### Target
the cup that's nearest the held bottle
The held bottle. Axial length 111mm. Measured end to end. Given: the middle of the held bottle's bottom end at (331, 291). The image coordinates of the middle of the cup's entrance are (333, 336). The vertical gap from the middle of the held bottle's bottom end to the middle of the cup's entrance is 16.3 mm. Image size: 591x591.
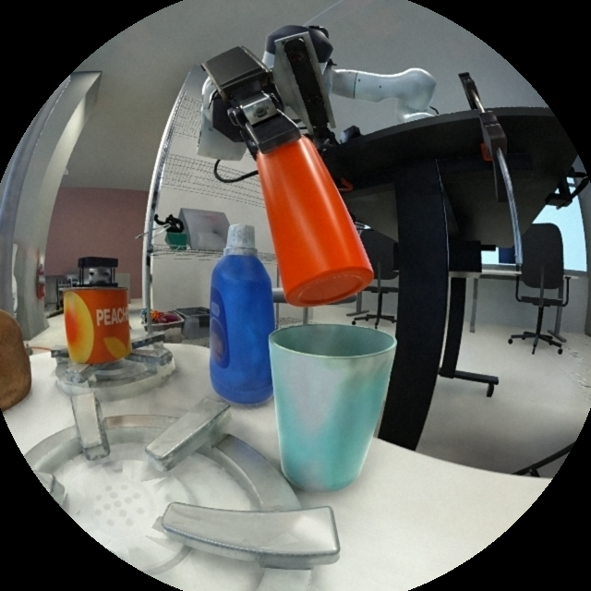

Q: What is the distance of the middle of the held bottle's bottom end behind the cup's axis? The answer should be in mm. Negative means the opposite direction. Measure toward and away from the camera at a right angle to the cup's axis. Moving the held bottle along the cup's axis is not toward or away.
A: 1.8
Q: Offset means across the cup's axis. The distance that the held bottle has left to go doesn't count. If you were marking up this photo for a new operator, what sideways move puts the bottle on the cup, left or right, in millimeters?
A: Right, 1.4 mm
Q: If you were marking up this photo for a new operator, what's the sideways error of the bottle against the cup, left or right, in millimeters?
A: Left, 1.4 mm
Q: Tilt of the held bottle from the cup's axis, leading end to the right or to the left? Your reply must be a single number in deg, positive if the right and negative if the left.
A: 17
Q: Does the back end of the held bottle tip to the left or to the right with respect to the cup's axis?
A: left
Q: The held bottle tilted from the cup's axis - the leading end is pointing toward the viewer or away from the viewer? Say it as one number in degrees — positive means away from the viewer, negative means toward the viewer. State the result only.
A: -22
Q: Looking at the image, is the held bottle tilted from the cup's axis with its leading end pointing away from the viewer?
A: no
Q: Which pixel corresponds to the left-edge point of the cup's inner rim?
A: (273, 332)
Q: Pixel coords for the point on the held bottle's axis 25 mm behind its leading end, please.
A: (314, 236)
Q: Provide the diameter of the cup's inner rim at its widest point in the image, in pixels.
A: 122
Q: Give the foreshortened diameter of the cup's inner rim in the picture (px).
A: 32
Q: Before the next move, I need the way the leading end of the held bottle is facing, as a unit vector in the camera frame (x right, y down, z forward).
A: [0.22, 0.92, -0.34]
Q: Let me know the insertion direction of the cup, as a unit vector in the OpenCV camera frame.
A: [-0.02, 1.00, 0.07]
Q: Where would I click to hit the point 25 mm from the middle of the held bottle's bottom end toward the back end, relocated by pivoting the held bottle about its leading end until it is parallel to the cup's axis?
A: (331, 224)
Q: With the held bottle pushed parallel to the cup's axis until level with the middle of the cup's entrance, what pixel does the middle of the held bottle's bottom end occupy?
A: (329, 334)
